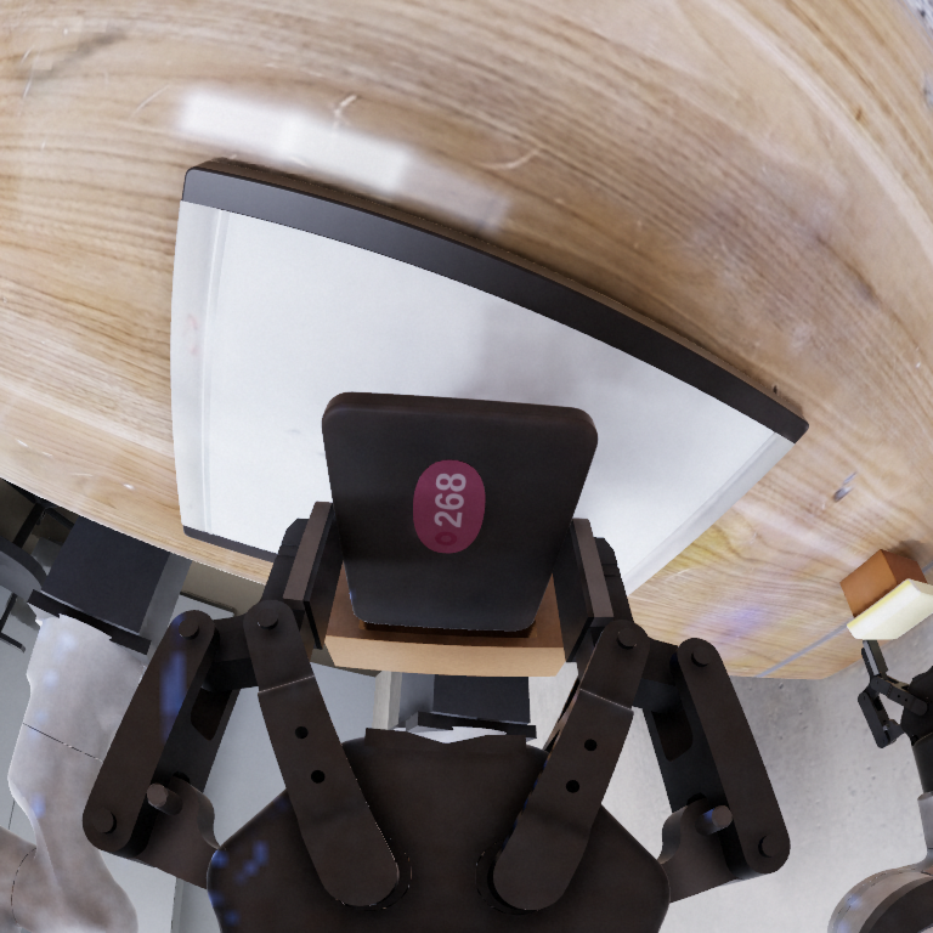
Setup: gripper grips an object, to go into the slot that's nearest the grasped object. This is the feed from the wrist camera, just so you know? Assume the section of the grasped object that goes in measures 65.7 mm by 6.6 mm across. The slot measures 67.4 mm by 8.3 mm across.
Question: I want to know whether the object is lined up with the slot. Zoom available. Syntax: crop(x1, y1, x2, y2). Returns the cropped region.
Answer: crop(250, 370, 650, 770)
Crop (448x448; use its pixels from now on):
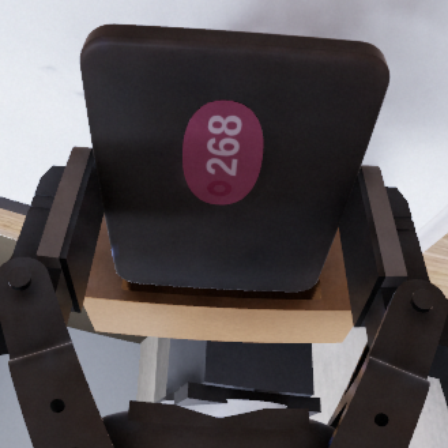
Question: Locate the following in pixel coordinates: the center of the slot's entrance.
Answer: (222, 286)
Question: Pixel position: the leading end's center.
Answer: (216, 281)
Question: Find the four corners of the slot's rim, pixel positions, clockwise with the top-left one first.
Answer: (124, 268), (320, 278), (321, 299), (121, 289)
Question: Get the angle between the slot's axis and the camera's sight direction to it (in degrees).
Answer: 26
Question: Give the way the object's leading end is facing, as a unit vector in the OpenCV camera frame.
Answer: [-0.08, 0.74, 0.67]
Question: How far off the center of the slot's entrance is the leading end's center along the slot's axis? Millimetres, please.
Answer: 2.0 mm
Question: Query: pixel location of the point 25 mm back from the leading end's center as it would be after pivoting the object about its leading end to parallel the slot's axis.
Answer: (219, 244)
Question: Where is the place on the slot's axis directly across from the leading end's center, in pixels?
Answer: (222, 283)
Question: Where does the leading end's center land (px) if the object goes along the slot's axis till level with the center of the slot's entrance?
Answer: (216, 284)
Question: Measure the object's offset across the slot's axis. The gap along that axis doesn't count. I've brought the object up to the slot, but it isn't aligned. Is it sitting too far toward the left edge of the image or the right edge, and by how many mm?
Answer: The left edge, 1.9 mm
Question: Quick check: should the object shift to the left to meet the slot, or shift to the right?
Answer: It should shift to the right.
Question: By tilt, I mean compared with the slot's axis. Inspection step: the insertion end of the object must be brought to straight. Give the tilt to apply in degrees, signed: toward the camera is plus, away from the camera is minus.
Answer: -3°
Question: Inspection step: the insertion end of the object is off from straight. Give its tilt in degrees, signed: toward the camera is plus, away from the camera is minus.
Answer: 3°
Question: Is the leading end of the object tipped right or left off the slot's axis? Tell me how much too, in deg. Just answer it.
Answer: 0°
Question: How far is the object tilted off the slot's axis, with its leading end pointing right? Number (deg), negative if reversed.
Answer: 0
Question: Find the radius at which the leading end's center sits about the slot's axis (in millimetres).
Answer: 2.0
